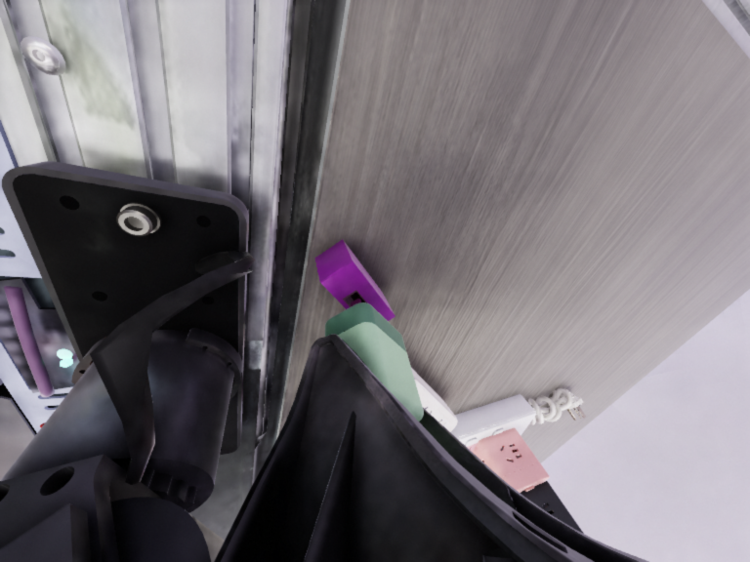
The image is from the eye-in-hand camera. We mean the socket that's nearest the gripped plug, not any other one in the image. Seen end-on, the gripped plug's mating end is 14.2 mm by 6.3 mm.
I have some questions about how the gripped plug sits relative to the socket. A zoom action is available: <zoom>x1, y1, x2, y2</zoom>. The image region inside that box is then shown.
<zoom>300, 270, 440, 410</zoom>
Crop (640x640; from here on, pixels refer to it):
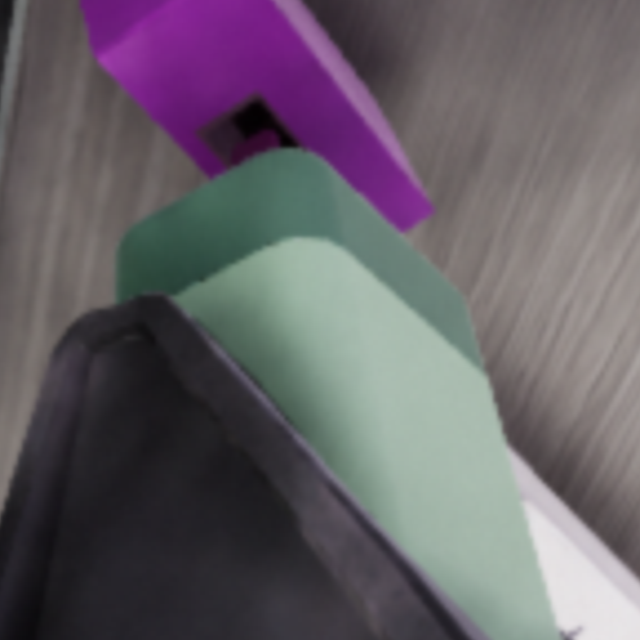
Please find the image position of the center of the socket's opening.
[264, 155]
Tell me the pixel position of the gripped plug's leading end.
[282, 167]
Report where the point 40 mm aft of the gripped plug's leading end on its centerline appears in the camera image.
[329, 461]
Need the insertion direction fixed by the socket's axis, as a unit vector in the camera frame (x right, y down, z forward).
[-0.29, -0.54, 0.79]
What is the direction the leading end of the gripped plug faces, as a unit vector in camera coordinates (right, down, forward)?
[-0.16, -0.66, 0.74]
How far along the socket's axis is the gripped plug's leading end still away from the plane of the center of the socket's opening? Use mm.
3.3 mm
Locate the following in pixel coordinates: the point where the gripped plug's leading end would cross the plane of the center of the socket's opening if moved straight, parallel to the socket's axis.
[275, 150]
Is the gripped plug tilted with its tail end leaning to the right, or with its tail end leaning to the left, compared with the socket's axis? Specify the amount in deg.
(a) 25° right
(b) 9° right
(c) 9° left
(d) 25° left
c
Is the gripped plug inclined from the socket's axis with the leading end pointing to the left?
No
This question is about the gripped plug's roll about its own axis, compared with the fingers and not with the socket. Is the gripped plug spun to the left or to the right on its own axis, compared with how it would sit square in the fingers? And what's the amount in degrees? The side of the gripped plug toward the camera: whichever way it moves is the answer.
Left, 1°
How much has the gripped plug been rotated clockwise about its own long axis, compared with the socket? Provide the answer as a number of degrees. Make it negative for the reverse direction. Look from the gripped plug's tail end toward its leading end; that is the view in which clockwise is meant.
-4
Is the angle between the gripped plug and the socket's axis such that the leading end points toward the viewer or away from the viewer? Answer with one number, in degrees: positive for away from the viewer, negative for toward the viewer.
-5
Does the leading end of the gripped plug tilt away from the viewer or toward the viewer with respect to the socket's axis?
Toward
